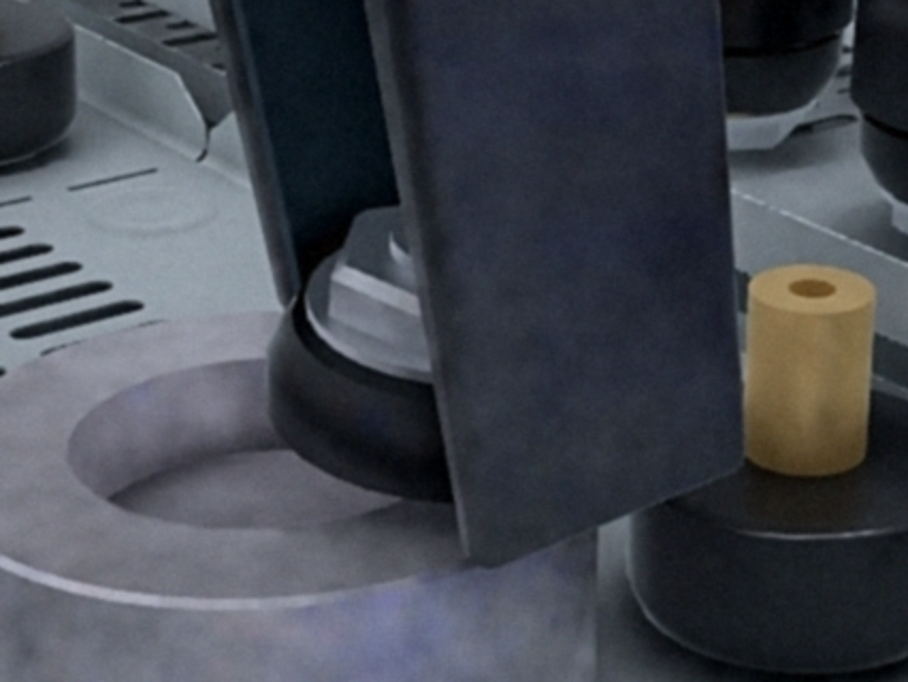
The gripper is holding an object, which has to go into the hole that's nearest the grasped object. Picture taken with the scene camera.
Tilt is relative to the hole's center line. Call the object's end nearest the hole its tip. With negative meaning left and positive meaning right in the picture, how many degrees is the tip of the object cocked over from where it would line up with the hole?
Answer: -3°
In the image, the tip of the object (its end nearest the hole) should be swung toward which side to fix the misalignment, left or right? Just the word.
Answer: right
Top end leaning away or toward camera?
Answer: toward
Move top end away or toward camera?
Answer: away
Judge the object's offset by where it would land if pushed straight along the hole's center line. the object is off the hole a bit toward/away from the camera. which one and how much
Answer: toward, 5 mm
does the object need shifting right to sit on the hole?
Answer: no
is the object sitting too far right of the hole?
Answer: yes
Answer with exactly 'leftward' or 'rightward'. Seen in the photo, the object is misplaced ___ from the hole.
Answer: rightward
